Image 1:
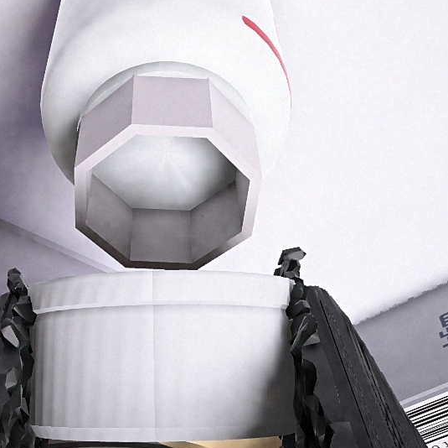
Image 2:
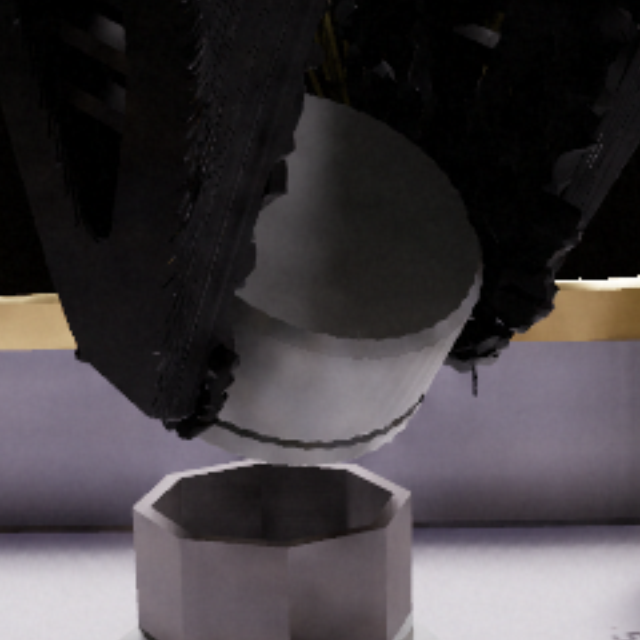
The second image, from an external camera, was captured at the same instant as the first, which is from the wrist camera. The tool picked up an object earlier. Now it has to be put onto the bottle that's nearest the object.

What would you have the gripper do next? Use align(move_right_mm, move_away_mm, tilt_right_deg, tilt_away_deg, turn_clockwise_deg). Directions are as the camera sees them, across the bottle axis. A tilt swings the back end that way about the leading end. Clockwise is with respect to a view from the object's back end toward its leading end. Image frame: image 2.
align(0.6, -0.1, -20, 34, 0)
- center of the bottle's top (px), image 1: (166, 203)
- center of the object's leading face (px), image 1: (162, 288)
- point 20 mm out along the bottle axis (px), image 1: (166, 321)
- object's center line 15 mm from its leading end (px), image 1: (164, 429)
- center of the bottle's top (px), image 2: (272, 500)
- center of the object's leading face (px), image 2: (260, 330)
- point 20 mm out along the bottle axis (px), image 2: (266, 279)
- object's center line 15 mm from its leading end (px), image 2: (320, 212)
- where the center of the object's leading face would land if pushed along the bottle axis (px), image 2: (265, 499)
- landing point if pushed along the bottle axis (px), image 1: (162, 200)
